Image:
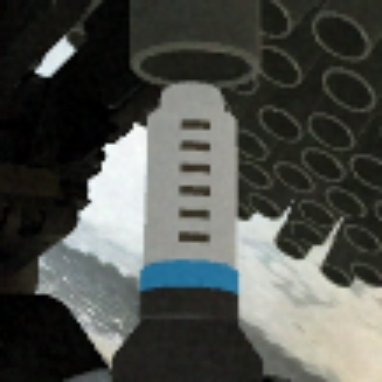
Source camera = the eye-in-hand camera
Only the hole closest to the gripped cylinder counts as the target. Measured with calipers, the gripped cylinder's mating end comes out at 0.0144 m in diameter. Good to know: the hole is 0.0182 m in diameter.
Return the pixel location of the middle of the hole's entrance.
(195, 69)
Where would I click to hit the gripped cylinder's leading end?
(191, 95)
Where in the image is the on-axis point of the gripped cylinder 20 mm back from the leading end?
(190, 208)
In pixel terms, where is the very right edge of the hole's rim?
(253, 71)
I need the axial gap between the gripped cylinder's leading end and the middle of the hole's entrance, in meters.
0.0034
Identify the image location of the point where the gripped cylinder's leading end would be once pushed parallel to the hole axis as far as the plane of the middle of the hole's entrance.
(192, 76)
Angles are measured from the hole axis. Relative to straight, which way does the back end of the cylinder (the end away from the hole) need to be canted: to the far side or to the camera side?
Far side
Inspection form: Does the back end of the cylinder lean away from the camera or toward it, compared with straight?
The back end leans 8° toward the camera.
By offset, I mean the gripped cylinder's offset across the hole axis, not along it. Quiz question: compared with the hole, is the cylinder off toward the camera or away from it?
Away from it
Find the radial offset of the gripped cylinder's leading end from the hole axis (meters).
0.0035
